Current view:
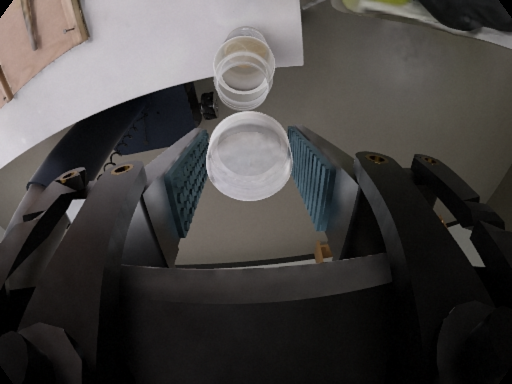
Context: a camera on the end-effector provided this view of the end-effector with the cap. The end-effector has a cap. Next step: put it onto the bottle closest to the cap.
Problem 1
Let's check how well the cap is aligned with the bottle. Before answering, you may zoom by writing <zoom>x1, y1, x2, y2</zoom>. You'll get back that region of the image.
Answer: <zoom>160, 50, 360, 250</zoom>
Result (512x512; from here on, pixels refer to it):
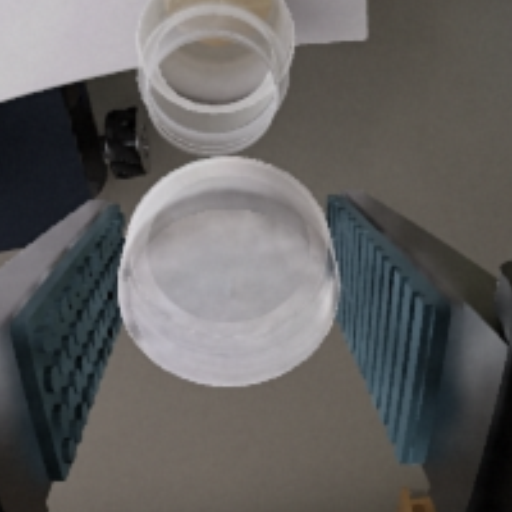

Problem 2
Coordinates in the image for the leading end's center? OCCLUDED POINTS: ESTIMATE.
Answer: (228,253)

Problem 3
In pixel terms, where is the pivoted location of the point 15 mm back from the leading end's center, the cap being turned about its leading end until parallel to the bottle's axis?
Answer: (229,301)

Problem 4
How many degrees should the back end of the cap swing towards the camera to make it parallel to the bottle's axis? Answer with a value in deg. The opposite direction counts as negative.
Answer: -12

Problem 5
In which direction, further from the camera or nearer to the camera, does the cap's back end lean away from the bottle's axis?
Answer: Nearer

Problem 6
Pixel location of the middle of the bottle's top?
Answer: (211,95)

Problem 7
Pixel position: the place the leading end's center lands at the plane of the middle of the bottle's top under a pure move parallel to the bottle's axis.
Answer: (226,161)

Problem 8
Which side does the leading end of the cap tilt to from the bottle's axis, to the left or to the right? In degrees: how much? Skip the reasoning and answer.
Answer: Right, 1 deg

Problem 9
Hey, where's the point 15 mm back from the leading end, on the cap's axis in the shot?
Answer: (228,287)

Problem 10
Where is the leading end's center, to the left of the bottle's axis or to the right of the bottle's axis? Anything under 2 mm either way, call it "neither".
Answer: Right

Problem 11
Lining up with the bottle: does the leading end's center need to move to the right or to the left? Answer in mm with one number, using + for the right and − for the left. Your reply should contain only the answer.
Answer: -3.6

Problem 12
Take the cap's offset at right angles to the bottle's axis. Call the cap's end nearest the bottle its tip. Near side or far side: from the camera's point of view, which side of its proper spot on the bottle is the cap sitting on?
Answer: Far side

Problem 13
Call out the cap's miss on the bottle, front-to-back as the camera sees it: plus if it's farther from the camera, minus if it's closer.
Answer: +19.2 mm

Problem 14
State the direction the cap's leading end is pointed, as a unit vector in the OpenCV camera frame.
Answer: [-0.03, -0.59, 0.80]

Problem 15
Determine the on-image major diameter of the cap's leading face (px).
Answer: 203 px

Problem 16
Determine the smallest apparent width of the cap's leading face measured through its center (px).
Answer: 182 px
